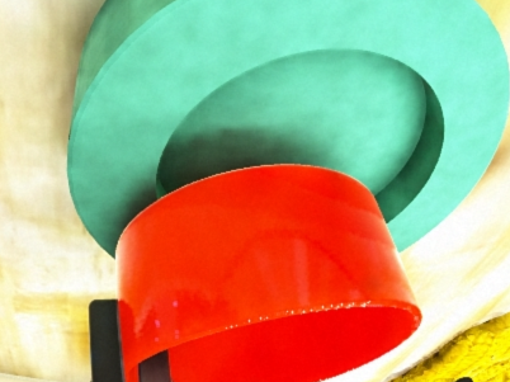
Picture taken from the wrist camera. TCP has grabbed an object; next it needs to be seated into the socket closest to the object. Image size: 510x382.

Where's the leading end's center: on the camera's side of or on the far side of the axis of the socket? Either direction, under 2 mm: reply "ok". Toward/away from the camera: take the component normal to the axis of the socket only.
Far side

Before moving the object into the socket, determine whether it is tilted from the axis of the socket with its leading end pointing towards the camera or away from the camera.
Towards

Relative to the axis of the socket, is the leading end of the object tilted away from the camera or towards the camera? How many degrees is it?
Towards, 6.7°

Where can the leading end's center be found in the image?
x=248, y=243

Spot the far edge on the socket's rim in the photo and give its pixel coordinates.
x=322, y=255

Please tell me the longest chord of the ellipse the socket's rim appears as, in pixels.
298 px

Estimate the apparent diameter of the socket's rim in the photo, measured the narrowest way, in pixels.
200 px

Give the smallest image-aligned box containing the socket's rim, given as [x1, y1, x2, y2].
[155, 48, 443, 263]

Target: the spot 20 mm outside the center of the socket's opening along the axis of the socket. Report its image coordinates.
x=329, y=240

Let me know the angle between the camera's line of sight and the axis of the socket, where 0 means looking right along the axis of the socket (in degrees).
50.0°

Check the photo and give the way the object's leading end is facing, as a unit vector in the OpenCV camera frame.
[-0.13, -0.74, 0.66]

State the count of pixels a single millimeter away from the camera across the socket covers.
2.5

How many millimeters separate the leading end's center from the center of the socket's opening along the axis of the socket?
5.5 mm

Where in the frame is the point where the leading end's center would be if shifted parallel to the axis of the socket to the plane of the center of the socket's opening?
x=245, y=227

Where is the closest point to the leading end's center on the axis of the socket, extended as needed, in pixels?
x=313, y=193

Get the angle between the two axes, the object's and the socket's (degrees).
6.8°
